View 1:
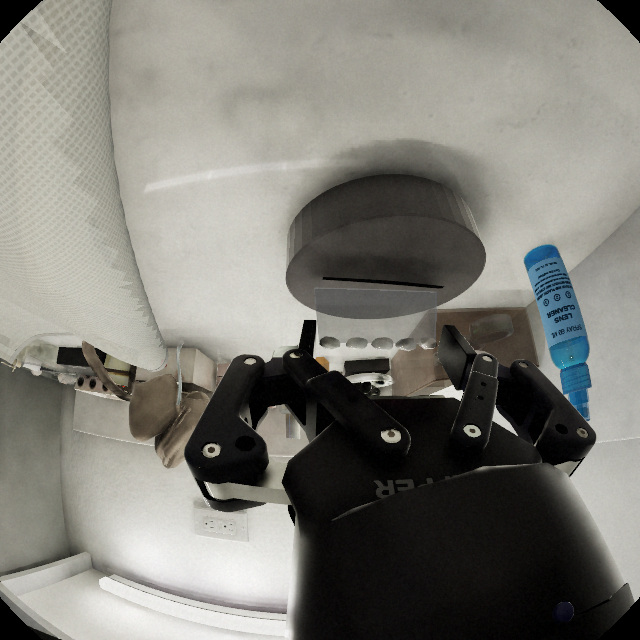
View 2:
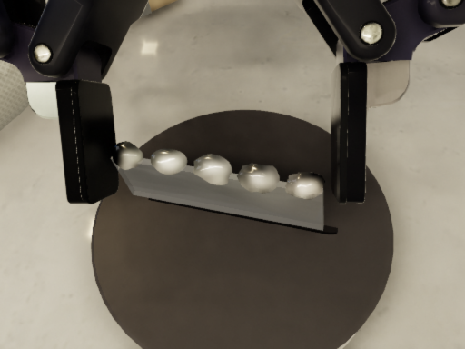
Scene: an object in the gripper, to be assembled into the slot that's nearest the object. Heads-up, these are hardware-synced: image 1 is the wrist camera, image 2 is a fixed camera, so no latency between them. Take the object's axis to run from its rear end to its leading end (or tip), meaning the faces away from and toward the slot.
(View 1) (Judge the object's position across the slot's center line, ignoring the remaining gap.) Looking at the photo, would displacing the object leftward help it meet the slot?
No

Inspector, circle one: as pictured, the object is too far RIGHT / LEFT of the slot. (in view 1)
Left

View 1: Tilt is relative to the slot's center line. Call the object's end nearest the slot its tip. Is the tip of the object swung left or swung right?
It's swung right.

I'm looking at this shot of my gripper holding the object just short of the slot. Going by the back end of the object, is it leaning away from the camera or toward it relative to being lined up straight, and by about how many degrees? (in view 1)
Away from the camera, 8°

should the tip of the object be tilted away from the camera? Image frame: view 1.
yes
